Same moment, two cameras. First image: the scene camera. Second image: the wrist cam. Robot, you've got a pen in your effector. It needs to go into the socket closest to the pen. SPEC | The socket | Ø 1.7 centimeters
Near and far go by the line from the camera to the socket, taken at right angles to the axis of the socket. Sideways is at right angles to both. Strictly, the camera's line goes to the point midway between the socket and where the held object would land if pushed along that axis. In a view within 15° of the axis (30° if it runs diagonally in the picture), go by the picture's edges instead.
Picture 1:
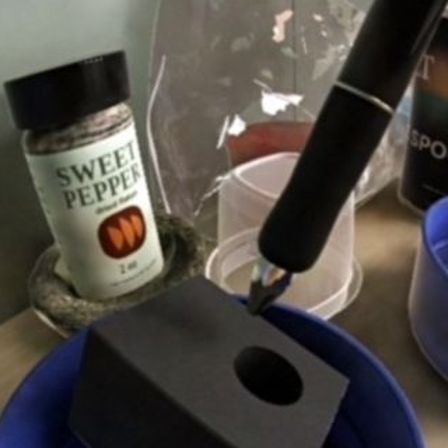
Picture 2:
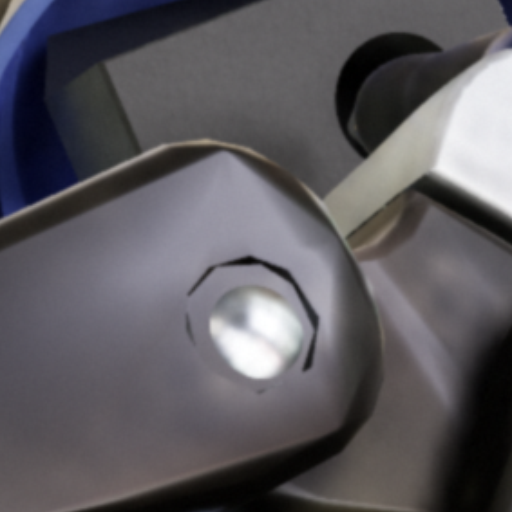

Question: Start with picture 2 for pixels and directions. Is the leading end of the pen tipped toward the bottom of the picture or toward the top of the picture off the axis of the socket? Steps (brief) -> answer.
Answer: Leading end at (359, 126)
10 mm back along its center line: (390, 119)
If it were straight, that would be at (391, 116)
The difference has a component of 2.7 px toward the bottom of the picture
At about 9.42 px/mm, that's 2.7 / 9.42 = 0.3 mm
Its back end leans asin(0.3 / 10) = 2° that way, so its leading end points toward the top of the picture
Final answer: Up
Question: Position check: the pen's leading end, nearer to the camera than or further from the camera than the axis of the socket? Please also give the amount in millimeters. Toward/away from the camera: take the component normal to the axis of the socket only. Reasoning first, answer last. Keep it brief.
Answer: Picture 2: leading end at (359, 126), socket at (402, 102)
Picture 1: leading end at (252, 312), socket at (269, 374)
Let g be the gap along the axis, d the offset away from picture 2's camera, and s the offset downward in picture 2
s ≈ 1.2 mm
In picture 2 it looks -5.4 mm out along the axis: 0.38 g + 0.92 d - 0.01 s = -5.4
In picture 1 it looks 8.4 mm out along the axis: 0.79 g - 0.08 d - 0.61 s = 8.4
Solving: g = 10.5 mm, d = -10.2 mm
Final answer: 10.2 mm nearer
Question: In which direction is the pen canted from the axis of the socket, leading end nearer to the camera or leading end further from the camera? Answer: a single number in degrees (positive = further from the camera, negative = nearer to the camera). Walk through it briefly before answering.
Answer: If it were straight, the pen would be seen about 21° from end-on
It's seen about 20° from end-on
Its back end leans 21 - 20 = 1° nearer to the camera, so its leading end points further from the camera
Final answer: 1
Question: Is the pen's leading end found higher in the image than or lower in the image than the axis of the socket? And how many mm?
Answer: 1.2 mm lower
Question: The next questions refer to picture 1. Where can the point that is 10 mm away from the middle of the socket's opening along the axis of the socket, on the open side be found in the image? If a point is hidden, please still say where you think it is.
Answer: (292, 342)
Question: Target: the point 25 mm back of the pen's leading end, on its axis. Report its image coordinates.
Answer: (308, 206)
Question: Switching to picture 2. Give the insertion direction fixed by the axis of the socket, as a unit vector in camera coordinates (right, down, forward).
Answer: [-0.40, 0.14, 0.90]
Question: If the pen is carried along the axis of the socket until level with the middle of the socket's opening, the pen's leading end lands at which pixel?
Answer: (328, 135)
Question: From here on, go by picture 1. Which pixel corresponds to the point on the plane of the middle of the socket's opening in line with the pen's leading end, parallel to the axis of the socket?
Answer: (231, 347)
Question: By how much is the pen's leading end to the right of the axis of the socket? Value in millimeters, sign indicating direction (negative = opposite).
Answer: -10.2
